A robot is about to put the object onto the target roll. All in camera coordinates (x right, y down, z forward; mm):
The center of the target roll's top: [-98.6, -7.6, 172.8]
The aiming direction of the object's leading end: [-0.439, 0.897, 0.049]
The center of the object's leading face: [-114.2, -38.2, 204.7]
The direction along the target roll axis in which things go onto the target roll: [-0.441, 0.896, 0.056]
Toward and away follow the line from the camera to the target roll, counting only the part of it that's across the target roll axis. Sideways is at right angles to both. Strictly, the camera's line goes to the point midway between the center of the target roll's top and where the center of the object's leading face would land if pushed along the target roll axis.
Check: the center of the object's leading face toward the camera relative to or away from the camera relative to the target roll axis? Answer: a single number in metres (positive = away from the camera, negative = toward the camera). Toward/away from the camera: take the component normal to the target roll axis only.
0.042
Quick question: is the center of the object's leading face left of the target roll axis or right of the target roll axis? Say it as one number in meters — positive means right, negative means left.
-0.008
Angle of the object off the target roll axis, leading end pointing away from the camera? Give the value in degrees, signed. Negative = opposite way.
0
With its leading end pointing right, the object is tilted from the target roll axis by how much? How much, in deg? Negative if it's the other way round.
0
